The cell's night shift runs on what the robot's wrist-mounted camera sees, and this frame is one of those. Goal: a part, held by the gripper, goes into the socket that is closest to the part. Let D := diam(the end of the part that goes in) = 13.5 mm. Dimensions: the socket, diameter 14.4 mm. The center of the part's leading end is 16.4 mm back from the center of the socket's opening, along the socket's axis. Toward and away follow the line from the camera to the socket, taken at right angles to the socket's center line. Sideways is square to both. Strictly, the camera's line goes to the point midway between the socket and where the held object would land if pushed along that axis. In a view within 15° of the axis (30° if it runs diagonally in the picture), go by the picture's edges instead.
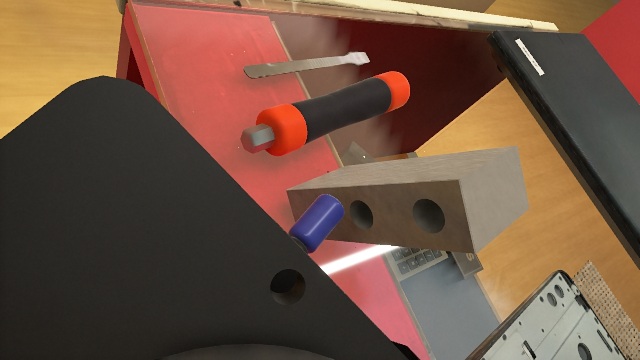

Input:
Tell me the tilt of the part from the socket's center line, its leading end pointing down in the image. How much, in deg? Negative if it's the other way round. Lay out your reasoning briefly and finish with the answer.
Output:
Leading end at (332, 204)
20 mm back along its center line: (305, 237)
If it were straight, that would be at (297, 221)
The difference has a component of 18.2 px down in the image
At about 2.54 px/mm, that's 18.2 / 2.54 = 7.2 mm
Its tail end leans asin(7.2 / 20) = 21° that way, so its leading end points up in the image
So: -21

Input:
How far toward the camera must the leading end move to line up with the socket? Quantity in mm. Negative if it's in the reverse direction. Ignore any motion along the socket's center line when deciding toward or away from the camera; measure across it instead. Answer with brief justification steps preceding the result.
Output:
Leading end at (332, 204), socket at (361, 215)
Gap along the axis ≈ 16.4 mm
Pushed straight in, it lands at (358, 191)
Its miss has a component of 8.3 px toward the camera
Scale that way ≈ 1.48 px/mm
Offset = 8.3 / 1.48 = 5.6 mm
So: -5.6

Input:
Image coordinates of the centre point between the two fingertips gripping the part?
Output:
(226, 325)

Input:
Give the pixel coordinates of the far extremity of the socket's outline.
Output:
(351, 219)

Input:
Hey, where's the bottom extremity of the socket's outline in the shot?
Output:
(368, 229)

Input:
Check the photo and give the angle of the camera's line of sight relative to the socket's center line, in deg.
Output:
48°

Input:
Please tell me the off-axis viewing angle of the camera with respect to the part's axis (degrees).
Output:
60°
